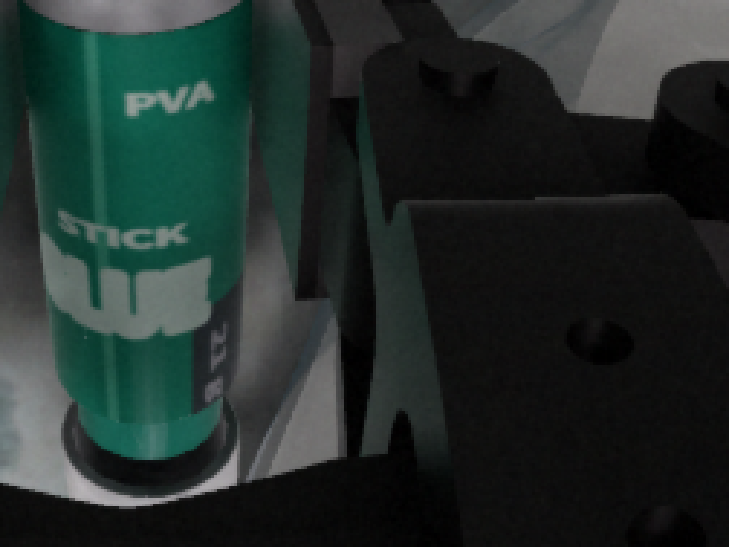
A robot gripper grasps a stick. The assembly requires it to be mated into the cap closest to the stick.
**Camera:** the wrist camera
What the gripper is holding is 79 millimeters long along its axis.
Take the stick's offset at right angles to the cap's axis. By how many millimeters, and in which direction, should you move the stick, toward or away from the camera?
2 mm toward the camera

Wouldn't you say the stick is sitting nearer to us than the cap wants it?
No
